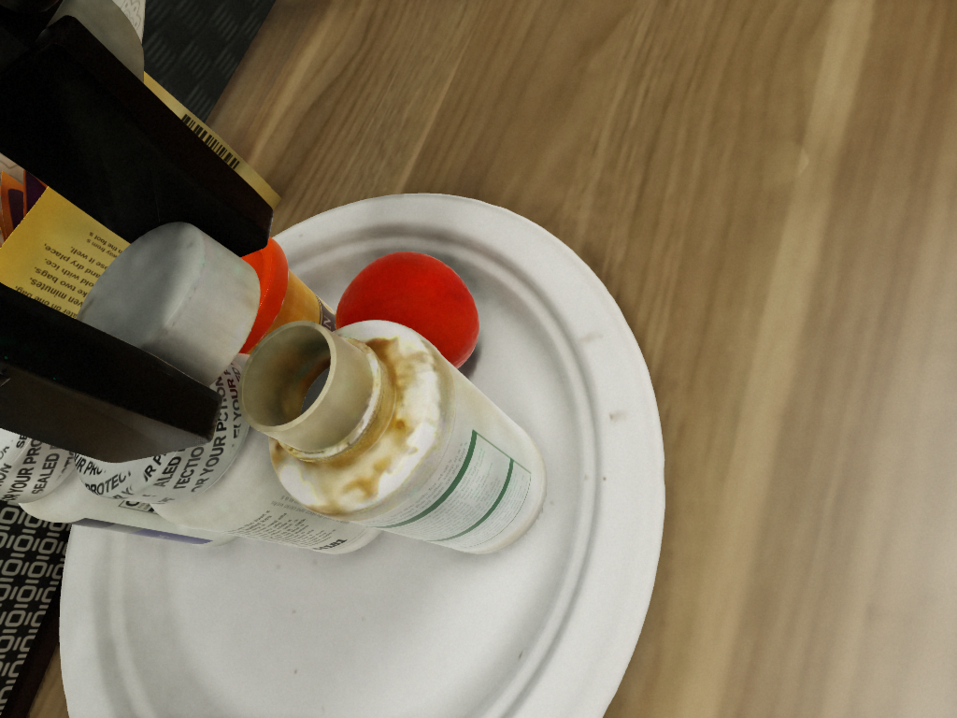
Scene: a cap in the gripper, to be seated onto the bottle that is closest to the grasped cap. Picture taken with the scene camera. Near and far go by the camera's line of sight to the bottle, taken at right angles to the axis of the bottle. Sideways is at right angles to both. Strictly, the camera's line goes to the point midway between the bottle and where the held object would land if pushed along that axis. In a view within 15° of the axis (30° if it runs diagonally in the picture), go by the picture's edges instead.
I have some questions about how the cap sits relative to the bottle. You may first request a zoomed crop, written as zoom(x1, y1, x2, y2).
zoom(20, 180, 380, 540)
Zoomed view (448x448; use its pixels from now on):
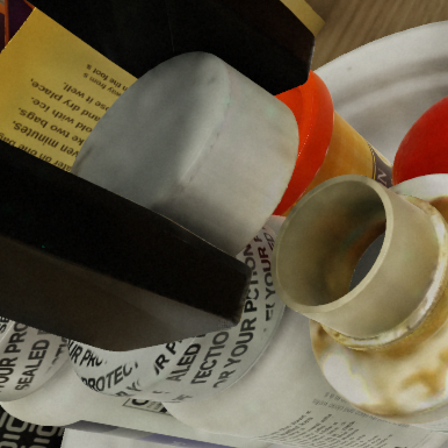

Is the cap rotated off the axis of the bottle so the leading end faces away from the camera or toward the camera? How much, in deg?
toward, 5°

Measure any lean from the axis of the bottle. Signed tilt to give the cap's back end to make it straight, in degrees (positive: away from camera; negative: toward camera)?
-5°

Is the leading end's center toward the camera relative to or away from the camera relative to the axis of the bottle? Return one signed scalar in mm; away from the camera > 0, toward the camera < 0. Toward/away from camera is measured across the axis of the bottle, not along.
5.8

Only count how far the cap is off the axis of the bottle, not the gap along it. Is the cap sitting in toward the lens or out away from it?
out
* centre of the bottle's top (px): (329, 240)
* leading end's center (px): (219, 188)
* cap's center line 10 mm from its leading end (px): (149, 146)
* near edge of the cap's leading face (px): (273, 218)
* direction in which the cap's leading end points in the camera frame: [0.44, 0.45, 0.78]
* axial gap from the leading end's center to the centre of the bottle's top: 14.9 mm
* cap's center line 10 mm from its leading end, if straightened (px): (151, 150)
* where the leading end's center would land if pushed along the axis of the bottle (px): (301, 233)
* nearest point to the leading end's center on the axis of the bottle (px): (248, 195)
